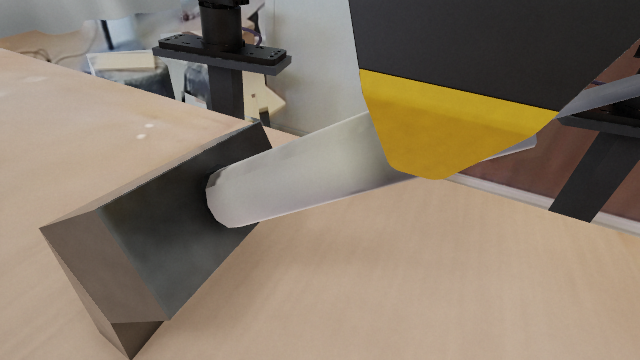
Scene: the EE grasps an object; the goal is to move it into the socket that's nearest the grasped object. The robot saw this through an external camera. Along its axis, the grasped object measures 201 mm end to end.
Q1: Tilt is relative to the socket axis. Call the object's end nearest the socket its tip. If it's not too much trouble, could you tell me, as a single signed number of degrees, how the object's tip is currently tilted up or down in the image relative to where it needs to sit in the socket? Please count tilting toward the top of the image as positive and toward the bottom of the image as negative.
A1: -2°
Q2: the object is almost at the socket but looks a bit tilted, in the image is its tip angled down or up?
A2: its tip is angled down.
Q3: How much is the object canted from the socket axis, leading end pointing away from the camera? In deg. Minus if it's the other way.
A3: 1
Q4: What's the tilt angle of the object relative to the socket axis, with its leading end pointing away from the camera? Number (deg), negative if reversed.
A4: 1
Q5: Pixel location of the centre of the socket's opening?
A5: (227, 195)
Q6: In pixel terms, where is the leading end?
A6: (229, 198)
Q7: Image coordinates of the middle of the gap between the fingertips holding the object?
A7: (412, 154)
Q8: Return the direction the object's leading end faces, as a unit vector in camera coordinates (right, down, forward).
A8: [-0.85, 0.26, 0.46]
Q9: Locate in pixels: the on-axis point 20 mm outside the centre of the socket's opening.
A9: (262, 185)
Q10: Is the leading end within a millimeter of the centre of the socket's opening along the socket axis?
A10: Yes
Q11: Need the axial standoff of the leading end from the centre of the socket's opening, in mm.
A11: 1 mm
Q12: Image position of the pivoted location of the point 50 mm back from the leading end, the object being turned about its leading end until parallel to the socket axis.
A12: (328, 171)
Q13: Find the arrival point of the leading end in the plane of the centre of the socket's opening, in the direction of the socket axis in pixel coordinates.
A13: (228, 198)
